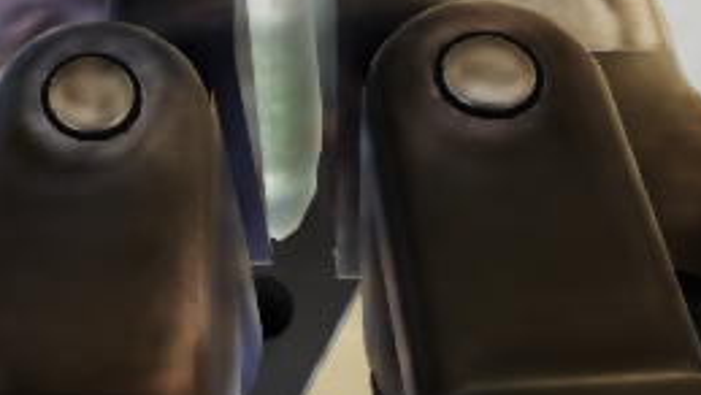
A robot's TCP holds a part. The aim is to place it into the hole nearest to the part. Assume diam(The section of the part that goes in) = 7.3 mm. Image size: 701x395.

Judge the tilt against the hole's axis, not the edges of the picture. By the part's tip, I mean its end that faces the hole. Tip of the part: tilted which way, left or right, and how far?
6.7° to the right
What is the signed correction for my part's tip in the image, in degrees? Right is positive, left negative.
-6.7°
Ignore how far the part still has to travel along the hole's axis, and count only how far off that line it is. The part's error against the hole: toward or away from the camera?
Away
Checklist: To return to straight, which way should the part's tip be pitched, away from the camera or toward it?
The tip should be pitched 2.6° toward the camera.
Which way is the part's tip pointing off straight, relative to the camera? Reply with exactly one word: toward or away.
away
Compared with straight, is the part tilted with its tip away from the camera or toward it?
It's tilted with its tip away from the camera.
